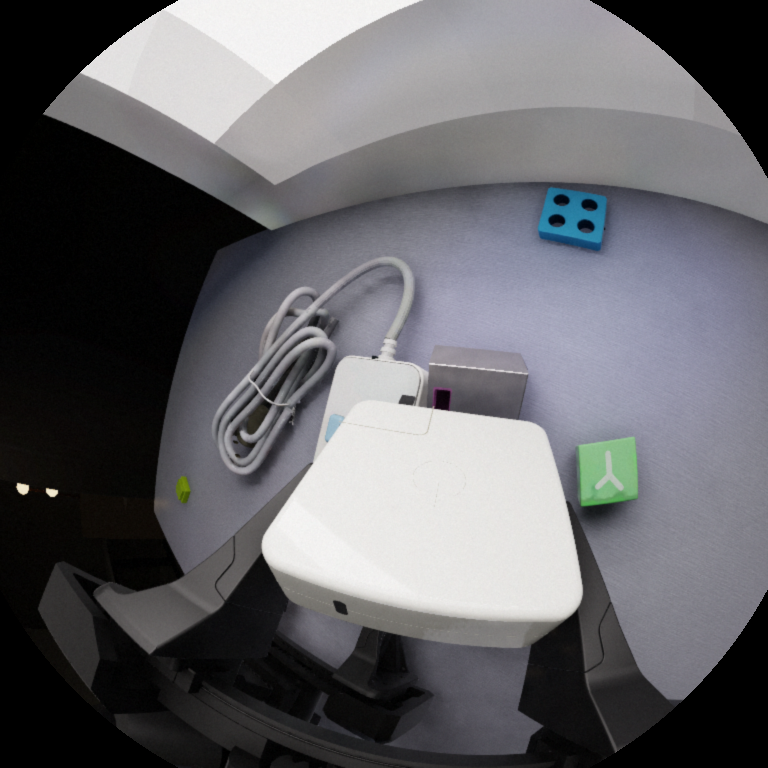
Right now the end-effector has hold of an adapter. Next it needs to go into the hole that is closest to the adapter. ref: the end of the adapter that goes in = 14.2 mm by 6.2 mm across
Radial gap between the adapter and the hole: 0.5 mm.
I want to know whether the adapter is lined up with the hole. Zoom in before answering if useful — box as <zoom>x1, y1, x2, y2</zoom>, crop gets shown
<zoom>360, 360, 490, 490</zoom>
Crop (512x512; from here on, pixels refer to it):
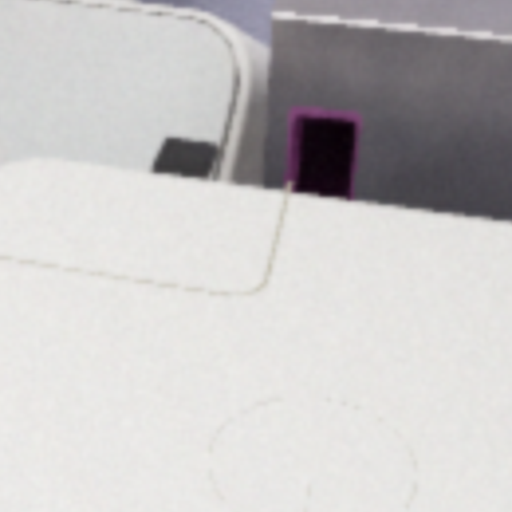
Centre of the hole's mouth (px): (320, 175)
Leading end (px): (189, 192)
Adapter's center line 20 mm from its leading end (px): (150, 292)
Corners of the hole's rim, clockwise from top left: (294, 114), (356, 121), (345, 233), (285, 226)
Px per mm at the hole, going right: 8.6
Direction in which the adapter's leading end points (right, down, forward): [0.26, -0.43, 0.87]
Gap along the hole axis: 6 mm
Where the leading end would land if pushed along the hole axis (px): (199, 164)
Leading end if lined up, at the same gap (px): (314, 204)

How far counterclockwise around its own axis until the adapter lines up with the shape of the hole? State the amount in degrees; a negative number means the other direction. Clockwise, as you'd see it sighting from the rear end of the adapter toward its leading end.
2

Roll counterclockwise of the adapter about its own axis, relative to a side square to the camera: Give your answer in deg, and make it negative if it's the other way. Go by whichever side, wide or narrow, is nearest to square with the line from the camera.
15

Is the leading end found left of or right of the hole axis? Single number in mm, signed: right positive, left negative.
-14

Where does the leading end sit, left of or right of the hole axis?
Left

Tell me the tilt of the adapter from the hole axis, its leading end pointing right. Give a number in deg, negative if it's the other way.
0

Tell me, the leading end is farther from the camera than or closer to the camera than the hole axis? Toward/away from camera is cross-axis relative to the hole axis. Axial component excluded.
Farther

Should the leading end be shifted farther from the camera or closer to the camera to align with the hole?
Closer
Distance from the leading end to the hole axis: 14 mm
